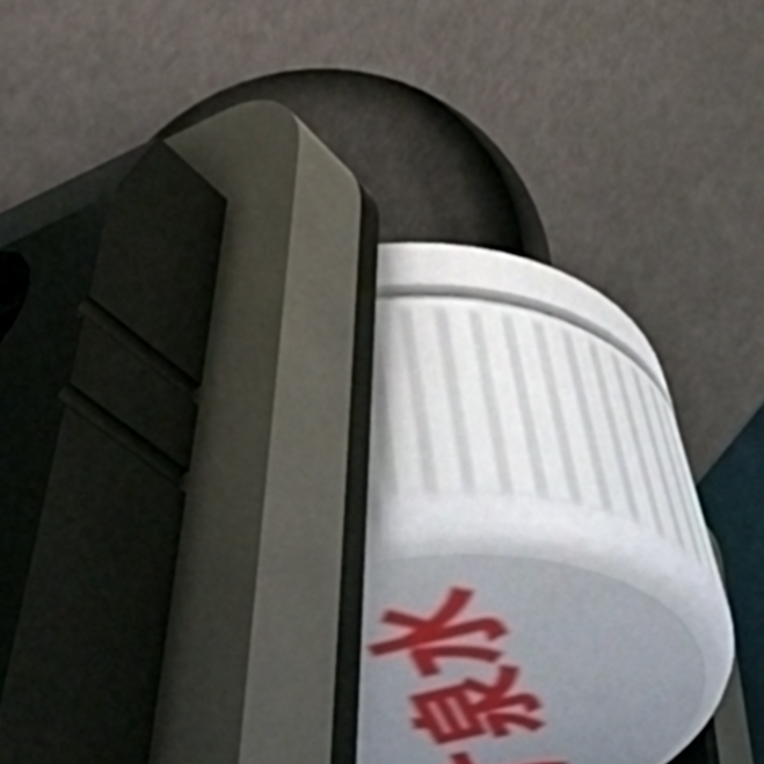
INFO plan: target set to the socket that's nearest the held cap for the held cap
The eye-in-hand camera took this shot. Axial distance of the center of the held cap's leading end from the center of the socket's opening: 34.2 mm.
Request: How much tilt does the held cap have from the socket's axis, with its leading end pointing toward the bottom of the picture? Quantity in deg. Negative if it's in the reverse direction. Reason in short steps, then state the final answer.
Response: Leading end at (382, 441)
10 mm back along its center line: (400, 595)
If it were straight, that would be at (410, 504)
The difference has a component of 104.2 px toward the bottom of the picture
At about 18.57 px/mm, that's 104.2 / 18.57 = 5.6 mm
Its tail end leans asin(5.6 / 10) = 34° that way, so its leading end points toward the top of the picture
So: -34
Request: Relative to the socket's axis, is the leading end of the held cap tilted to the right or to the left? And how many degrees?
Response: right, 1°
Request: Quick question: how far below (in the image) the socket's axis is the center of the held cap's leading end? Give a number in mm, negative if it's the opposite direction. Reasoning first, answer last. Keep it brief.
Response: Leading end at (382, 441), socket at (320, 307)
Gap along the axis ≈ 34.2 mm
Pushed straight in, it lands at (320, 303)
Its miss has a component of 3.4 px toward the top of the picture
Scale that way ≈ 12.19 px/mm
Offset = 3.4 / 12.19 = 0.3 mm
So: -0.3
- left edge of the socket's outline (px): (76, 315)
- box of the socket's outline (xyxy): [78, 69, 552, 538]
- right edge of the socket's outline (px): (554, 299)
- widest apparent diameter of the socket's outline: 481 px
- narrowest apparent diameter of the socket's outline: 463 px
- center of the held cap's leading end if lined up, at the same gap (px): (383, 445)
